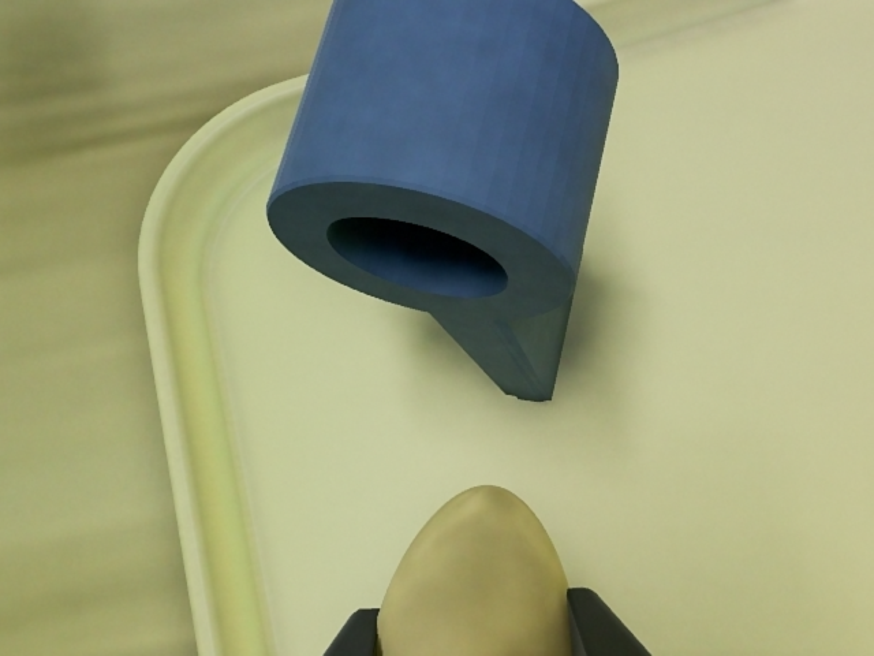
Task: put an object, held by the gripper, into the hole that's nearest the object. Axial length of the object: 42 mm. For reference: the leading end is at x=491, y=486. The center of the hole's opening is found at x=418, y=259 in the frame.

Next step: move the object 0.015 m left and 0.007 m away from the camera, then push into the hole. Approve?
Not yet. Swing the object's rear end 8 degrees left and 5 degrees away from the camera, pivoting on its leading end. Then make that move, and guide it straight in.
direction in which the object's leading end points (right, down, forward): [0.10, -0.91, 0.40]
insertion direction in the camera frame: [0.24, -0.92, 0.31]
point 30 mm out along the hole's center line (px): x=358, y=481
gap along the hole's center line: 0.028 m
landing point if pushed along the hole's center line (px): x=539, y=268
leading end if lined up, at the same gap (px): x=363, y=464
